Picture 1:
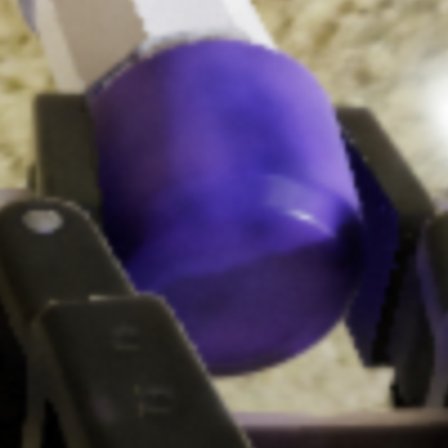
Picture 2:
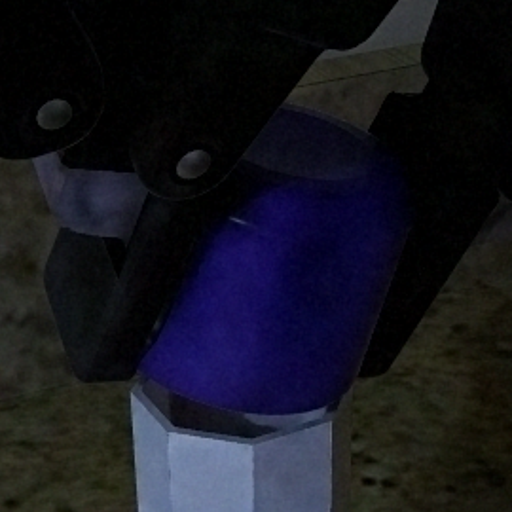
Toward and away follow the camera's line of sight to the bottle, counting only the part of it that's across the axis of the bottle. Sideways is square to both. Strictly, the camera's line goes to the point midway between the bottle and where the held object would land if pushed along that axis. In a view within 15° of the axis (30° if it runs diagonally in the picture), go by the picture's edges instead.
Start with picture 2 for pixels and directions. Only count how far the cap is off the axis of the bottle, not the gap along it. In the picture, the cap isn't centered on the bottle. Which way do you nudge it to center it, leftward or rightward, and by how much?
Rightward, 1.5 mm

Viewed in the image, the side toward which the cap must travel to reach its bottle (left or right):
Right

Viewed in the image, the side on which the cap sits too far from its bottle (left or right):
Left

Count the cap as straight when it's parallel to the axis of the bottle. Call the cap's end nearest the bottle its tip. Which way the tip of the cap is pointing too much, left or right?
It points too much to the left.

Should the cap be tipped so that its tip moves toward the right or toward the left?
Its tip should move toward the right.

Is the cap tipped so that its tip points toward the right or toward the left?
Its tip points toward the left.
